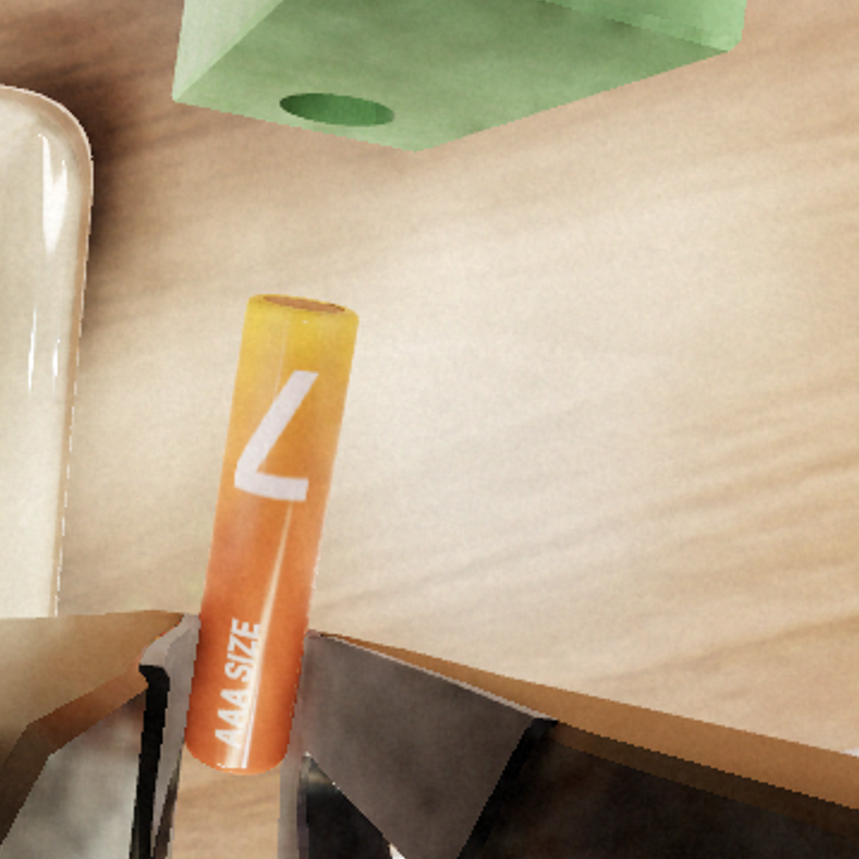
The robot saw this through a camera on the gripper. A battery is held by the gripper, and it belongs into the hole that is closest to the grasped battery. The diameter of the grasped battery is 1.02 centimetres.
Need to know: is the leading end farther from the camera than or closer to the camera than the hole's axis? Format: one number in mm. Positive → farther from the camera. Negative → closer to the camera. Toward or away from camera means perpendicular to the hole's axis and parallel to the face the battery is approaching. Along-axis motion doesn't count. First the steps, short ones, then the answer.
Leading end at (303, 303), hole at (337, 110)
Gap along the axis ≈ 18.4 mm
Pushed straight in, it lands at (331, 101)
Its miss has a component of 8.4 px closer to the camera
Scale that way ≈ 2.84 px/mm
Offset = 8.4 / 2.84 = 3.0 mm
Answer: -3.0
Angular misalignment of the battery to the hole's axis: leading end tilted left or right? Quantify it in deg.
right, 1°
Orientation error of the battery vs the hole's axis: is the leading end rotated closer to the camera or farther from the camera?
closer
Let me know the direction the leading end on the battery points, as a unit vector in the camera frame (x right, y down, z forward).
[0.15, -0.98, -0.14]
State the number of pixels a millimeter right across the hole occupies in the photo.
10.8
